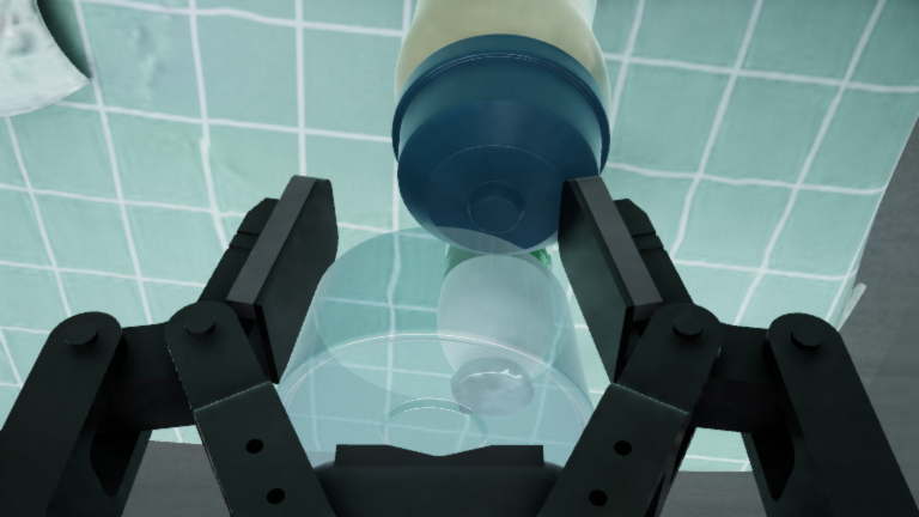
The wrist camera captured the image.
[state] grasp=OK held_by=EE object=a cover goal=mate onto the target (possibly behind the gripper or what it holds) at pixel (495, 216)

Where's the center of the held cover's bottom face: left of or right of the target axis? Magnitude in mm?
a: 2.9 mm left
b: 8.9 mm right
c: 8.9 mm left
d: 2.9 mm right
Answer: c
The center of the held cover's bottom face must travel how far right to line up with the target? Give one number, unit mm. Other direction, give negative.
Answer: 8.9
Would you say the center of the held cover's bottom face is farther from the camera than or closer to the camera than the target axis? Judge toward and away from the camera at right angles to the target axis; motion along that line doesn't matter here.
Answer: Farther
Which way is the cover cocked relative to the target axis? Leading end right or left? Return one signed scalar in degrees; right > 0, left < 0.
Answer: -1
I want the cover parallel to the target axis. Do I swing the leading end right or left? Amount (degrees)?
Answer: Right, 1°
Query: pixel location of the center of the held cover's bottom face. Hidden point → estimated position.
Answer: [441, 321]
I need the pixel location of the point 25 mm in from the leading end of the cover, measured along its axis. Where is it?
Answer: [433, 433]
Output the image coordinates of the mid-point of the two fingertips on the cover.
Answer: [448, 207]
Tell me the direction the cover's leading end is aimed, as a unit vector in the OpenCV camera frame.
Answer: [0.04, -0.70, 0.72]
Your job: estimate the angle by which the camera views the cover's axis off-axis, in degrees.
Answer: 48°
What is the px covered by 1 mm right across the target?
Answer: 4.9
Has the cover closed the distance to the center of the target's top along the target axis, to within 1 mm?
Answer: No
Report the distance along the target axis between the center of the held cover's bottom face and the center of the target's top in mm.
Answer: 27.2 mm
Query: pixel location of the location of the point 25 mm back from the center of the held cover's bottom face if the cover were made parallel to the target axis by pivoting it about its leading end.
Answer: [430, 434]
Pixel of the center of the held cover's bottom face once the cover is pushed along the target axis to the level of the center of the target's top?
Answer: [452, 222]
